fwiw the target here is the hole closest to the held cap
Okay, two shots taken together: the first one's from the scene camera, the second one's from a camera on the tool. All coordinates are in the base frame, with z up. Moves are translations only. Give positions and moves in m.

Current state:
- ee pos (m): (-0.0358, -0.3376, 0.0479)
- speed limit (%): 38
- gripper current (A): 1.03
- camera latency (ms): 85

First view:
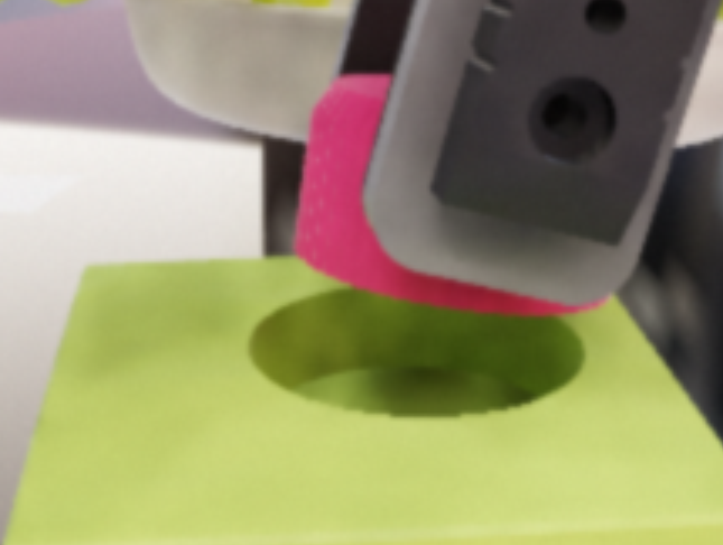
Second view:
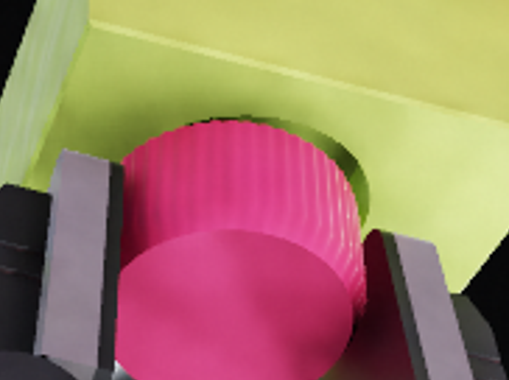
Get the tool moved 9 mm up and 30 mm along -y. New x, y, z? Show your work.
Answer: Now at (-0.0358, -0.3376, 0.0479)
Move by (0.0000, -0.0300, 0.0090)
x: -0.0358 + 0.0000 = -0.0358
y: -0.3376 - 0.0300 = -0.3676
z: 0.0479 + 0.0090 = 0.0569
Answer: (-0.0358, -0.3676, 0.0569)
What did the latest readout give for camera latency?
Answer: 85 ms
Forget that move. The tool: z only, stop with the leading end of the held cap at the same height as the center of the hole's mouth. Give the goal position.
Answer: (-0.0358, -0.3376, 0.0414)
